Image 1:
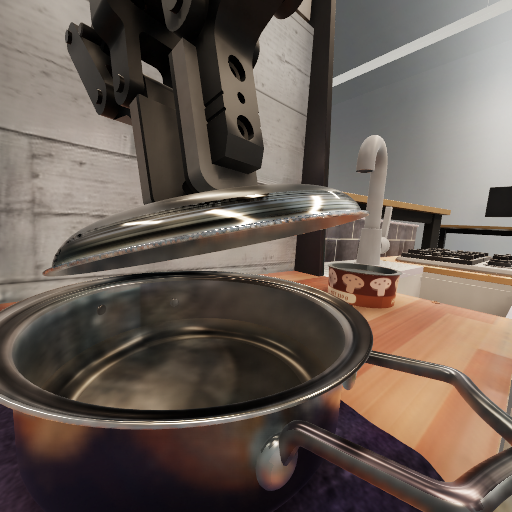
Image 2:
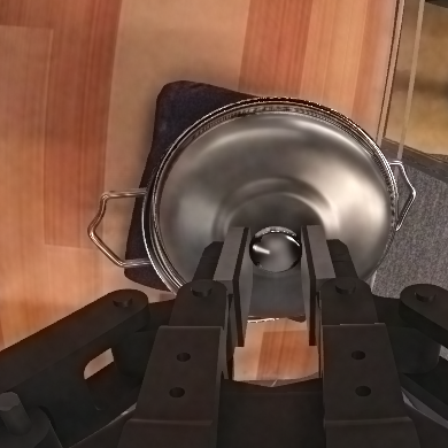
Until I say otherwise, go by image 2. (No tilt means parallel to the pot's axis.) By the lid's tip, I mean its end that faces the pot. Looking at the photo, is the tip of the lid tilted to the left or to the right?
To the right.
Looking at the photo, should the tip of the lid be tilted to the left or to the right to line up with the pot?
To the left.
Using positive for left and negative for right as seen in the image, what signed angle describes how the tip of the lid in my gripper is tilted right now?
-15°
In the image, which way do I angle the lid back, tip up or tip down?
Tip down
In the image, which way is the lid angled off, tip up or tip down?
Tip up
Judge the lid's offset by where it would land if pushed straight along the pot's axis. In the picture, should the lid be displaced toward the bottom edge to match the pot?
Yes
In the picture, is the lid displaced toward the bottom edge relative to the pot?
No
